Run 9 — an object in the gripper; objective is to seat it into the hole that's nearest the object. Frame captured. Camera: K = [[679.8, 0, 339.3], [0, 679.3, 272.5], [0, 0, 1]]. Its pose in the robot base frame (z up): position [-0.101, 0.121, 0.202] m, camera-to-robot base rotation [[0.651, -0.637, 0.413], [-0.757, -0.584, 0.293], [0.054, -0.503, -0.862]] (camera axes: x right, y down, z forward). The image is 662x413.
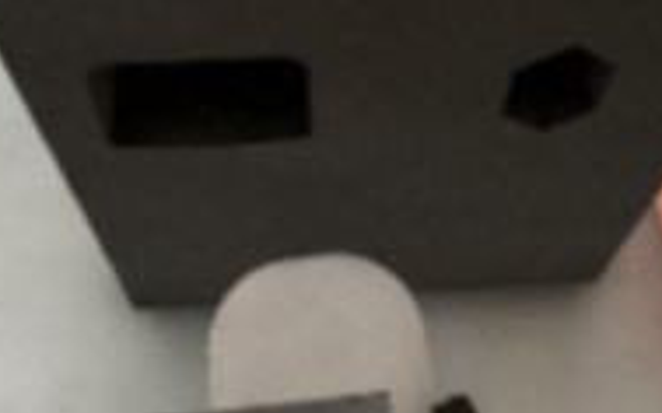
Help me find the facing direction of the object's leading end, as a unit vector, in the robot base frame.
[0.64, 0.72, 0.26]
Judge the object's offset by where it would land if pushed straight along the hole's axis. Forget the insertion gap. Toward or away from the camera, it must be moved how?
Toward the camera
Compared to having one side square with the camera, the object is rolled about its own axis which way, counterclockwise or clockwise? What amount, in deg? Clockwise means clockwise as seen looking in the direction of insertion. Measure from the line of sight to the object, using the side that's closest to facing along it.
counterclockwise, 8°
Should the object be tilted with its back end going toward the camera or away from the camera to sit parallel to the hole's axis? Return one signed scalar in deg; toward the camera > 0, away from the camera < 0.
+15
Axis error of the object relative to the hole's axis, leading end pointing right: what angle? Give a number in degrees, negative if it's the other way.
-3
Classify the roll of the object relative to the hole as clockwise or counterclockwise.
counterclockwise
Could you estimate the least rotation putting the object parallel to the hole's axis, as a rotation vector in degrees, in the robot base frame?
[-11, 11, -3]
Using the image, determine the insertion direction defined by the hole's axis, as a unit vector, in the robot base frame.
[0.70, 0.71, 0.00]
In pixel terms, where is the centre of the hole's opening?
(204, 107)
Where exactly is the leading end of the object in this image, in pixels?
(311, 265)
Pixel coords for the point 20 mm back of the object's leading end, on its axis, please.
(321, 361)
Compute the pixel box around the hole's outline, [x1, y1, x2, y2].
[85, 57, 311, 147]
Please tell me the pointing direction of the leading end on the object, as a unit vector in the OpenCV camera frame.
[-0.11, -0.96, 0.25]
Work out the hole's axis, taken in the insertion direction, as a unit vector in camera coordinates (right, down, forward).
[-0.08, -0.86, 0.50]
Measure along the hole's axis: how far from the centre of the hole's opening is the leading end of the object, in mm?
33.2 mm
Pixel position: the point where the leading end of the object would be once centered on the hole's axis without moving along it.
(201, 237)
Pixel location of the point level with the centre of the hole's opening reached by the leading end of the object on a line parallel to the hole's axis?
(302, 142)
